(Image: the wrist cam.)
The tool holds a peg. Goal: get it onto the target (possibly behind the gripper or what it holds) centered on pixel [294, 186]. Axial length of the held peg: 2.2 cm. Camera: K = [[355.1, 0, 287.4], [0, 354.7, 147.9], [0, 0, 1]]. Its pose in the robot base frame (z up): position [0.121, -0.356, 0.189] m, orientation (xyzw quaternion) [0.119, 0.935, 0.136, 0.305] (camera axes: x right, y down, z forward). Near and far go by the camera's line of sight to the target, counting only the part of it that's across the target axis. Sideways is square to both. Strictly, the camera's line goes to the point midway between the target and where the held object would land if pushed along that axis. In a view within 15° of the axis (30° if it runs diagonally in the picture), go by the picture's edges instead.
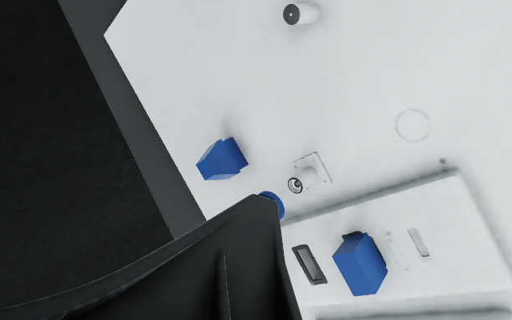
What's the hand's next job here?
It's lined up and straight, so push it straight on.
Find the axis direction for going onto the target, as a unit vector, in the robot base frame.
[0.00, 0.00, -1.00]
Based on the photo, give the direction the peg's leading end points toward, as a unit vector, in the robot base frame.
[0.02, 0.00, -1.00]
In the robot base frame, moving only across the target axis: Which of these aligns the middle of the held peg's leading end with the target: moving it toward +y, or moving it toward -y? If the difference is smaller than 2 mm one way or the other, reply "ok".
ok
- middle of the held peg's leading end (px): (270, 205)
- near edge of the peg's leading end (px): (280, 198)
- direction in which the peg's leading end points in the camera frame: [0.52, -0.33, 0.79]
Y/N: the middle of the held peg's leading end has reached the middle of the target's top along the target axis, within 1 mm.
no
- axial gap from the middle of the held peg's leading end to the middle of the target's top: 20.2 mm
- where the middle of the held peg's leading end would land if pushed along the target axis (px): (295, 186)
